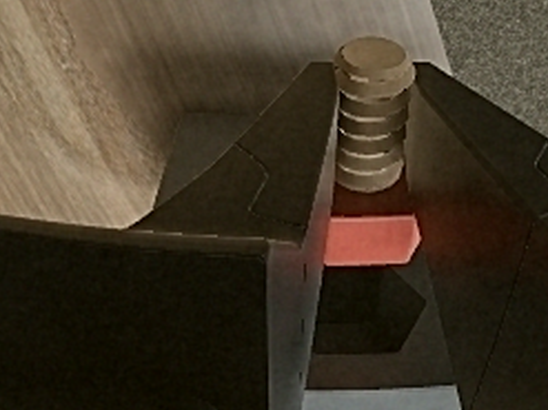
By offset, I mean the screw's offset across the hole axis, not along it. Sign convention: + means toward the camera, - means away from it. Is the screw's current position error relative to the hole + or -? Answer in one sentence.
The error is +.
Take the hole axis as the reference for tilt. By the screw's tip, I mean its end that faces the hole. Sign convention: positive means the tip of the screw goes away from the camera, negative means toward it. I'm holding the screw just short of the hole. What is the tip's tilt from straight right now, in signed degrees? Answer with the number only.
7
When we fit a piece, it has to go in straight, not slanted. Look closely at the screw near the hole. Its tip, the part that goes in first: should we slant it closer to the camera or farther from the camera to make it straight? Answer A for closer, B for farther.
A
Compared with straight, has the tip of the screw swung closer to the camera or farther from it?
farther
